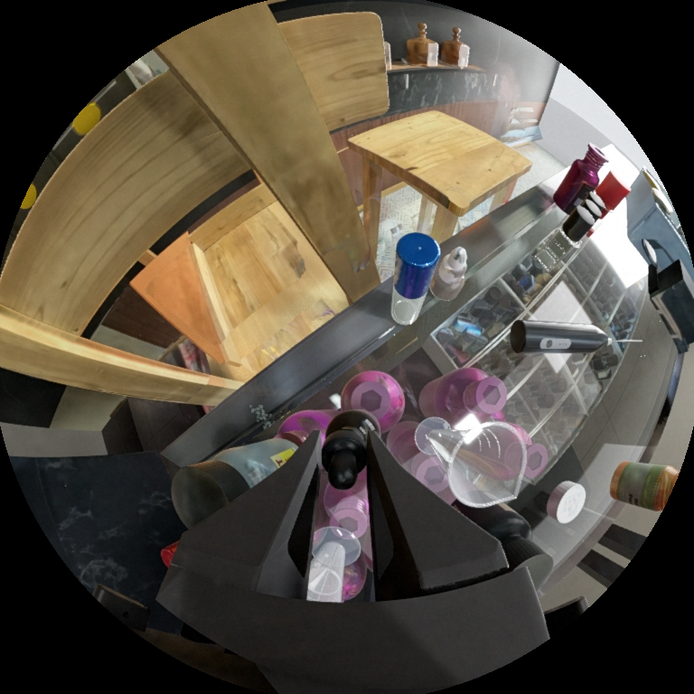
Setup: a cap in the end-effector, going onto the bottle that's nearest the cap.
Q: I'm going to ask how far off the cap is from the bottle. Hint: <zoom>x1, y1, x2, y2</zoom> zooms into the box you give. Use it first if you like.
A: <zoom>290, 400, 390, 500</zoom>
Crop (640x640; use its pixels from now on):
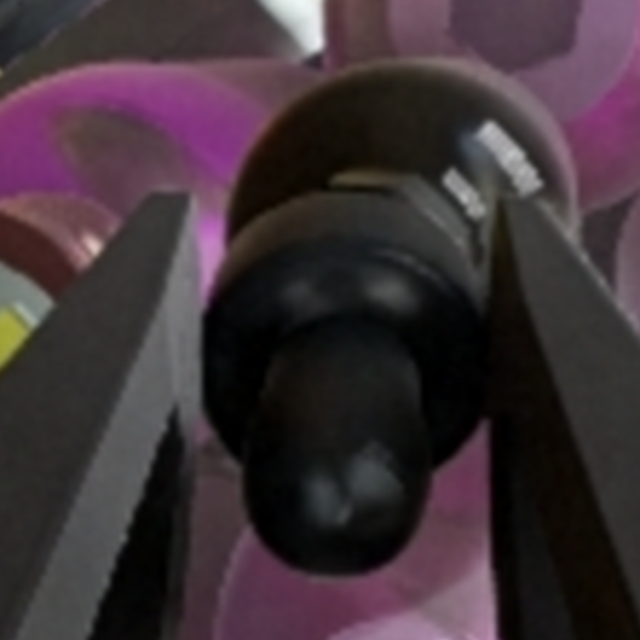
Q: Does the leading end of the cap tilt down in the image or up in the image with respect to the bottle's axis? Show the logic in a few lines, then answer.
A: Leading end at [346, 317]
30 mm back along its center line: [335, 493]
If it were straight, that would be at [274, 401]
The difference has a component of 91.8 px down in the image
At about 15.48 px/mm, that's 91.8 / 15.48 = 5.9 mm
Its back end leans asin(5.9 / 30) = 11° that way, so its leading end points up in the image
=> up
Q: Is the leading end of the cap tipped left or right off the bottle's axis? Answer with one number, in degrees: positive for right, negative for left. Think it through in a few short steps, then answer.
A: Leading end at [346, 317]
30 mm back along its center line: [335, 493]
If it were straight, that would be at [274, 401]
The difference has a component of 58.3 px right
At about 16.34 px/mm, that's 58.3 / 16.34 = 3.6 mm
Its back end leans asin(3.6 / 30) = 7° that way, so its leading end points left
=> -7
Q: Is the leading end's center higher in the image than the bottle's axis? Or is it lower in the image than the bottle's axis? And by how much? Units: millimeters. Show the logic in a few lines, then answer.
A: Leading end at [346, 317], bottle at [363, 278]
Gap along the axis ≈ 6.3 mm
Pushed straight on, it lands at [357, 304]
Its miss has a component of 26.0 px down in the image
Scale that way ≈ 11.74 px/mm
Offset = 26.0 / 11.74 = 2.2 mm
=> lower, 2.2 mm
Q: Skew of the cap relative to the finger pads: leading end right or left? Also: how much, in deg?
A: right, 1°
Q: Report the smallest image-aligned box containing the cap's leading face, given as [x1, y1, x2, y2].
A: [208, 187, 485, 440]
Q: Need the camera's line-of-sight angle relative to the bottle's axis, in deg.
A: 12°
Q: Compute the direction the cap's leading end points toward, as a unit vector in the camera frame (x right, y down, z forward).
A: [0.01, 0.04, 1.00]
